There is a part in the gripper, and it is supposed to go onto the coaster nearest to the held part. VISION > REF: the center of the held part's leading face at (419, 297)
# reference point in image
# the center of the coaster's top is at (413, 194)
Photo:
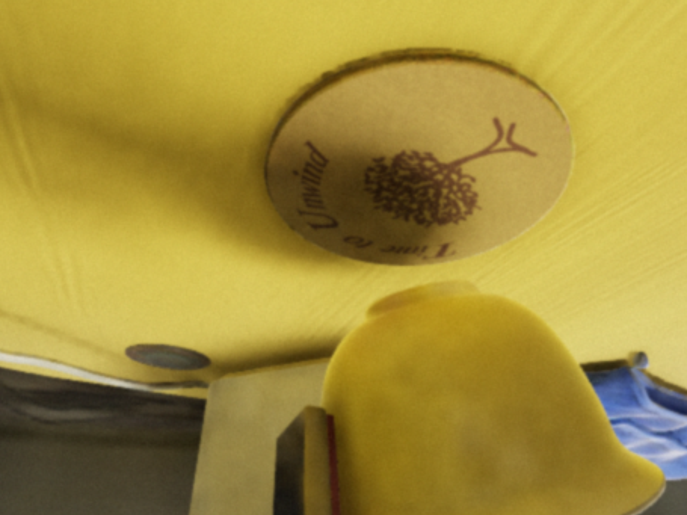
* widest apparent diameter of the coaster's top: 312 px
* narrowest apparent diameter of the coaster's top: 205 px
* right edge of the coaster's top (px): (570, 183)
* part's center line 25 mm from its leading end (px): (441, 381)
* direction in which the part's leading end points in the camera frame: [-0.21, -0.94, 0.27]
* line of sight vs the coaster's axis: 51°
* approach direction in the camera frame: [0.02, -0.88, 0.48]
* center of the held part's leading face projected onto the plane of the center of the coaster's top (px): (415, 201)
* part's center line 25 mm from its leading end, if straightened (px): (423, 380)
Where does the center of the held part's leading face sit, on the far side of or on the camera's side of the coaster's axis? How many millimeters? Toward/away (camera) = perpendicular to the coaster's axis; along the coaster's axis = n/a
far side, 3.9 mm
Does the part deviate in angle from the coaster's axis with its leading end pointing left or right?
left
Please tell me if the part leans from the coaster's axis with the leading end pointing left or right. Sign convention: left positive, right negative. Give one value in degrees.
11
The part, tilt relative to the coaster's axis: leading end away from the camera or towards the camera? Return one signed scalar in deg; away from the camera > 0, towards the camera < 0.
-14
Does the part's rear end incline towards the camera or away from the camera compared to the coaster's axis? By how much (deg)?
away, 14°
